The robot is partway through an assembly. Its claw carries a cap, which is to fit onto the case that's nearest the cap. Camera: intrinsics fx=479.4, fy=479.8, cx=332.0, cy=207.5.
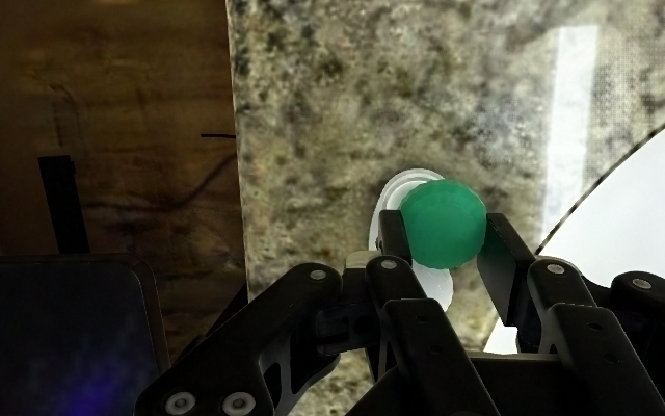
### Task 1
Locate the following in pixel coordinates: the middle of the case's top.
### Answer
[417, 211]
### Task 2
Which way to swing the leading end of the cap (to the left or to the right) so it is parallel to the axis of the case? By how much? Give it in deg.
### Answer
1 deg right
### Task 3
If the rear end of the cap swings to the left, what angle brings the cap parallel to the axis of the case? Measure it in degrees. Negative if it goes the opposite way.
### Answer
+1
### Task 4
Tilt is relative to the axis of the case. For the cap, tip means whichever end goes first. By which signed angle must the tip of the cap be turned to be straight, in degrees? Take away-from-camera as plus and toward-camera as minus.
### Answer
+7°
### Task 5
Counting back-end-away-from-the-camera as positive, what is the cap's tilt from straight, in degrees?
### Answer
7 degrees
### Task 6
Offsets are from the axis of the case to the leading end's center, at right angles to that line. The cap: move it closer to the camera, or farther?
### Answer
Closer
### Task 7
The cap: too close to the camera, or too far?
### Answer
Too far
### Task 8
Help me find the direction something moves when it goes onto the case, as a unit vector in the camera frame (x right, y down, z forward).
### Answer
[0.14, -0.26, 0.96]
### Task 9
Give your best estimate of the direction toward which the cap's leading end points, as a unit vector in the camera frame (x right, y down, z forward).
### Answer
[0.10, -0.36, 0.93]
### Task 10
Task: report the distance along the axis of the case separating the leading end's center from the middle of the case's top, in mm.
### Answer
10.2
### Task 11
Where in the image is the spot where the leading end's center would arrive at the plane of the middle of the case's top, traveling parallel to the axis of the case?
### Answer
[438, 213]
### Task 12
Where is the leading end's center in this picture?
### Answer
[439, 221]
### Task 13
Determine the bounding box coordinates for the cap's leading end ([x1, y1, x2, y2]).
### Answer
[394, 178, 486, 261]
